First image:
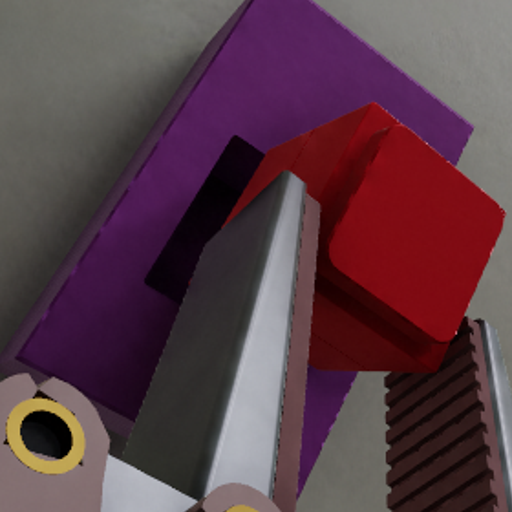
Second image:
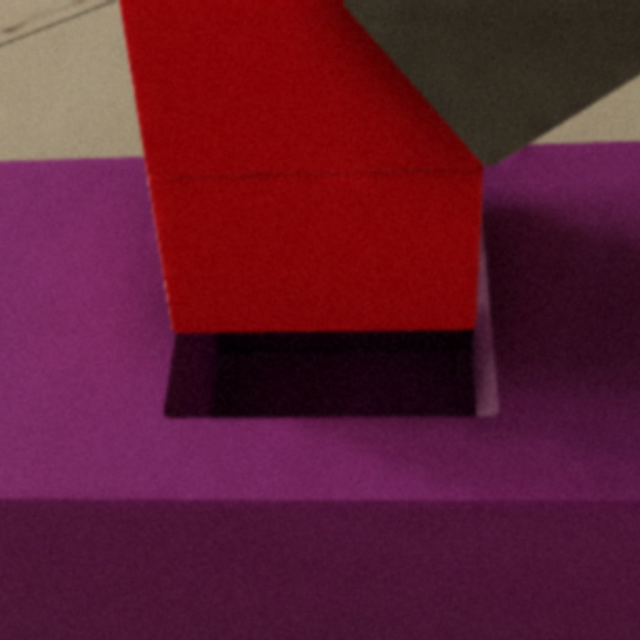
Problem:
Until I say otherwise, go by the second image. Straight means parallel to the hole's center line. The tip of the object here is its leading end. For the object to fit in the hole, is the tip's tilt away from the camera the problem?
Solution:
No
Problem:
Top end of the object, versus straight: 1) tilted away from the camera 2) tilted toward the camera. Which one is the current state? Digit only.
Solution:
1
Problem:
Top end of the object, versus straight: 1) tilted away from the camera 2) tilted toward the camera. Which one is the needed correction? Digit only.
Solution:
2
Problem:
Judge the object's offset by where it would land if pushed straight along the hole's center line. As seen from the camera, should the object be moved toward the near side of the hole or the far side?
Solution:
near
